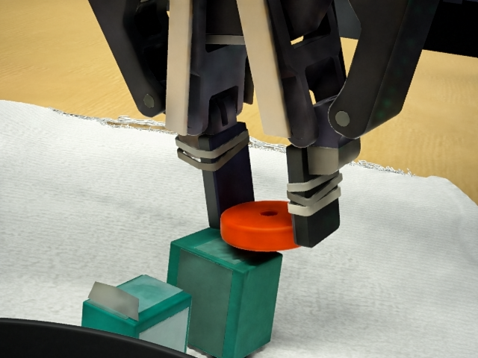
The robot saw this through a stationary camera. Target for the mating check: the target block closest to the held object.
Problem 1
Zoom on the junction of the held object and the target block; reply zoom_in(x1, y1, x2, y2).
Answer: zoom_in(130, 68, 420, 358)
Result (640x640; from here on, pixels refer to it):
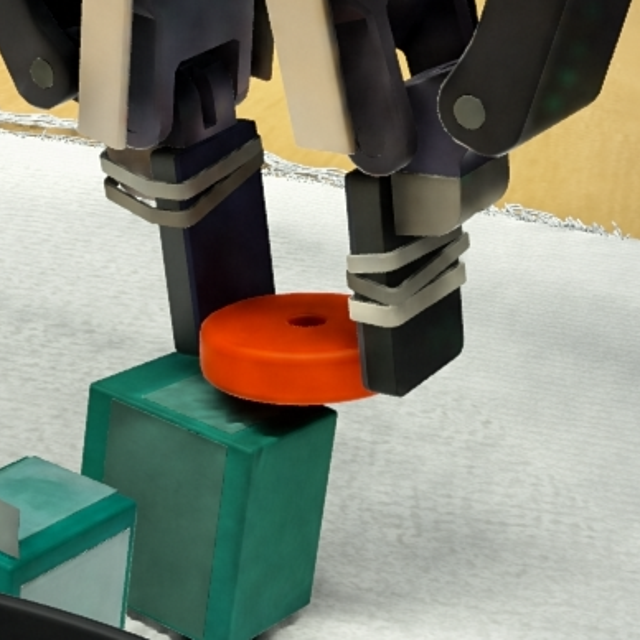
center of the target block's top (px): (215, 391)
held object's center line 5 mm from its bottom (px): (307, 344)
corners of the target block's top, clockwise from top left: (89, 378), (183, 343), (341, 404), (251, 445)
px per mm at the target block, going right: 5.8
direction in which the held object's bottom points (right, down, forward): [0.03, 0.96, 0.26]
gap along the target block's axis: 5 mm
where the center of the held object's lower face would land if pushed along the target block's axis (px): (303, 401)
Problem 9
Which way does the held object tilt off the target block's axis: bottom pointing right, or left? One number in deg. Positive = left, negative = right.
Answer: -8.5
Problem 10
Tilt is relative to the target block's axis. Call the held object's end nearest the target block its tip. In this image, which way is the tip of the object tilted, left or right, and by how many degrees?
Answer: Right, 8.5 degrees
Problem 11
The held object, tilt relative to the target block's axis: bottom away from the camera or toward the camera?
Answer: toward
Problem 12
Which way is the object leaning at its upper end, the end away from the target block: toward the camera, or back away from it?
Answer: Back away from it
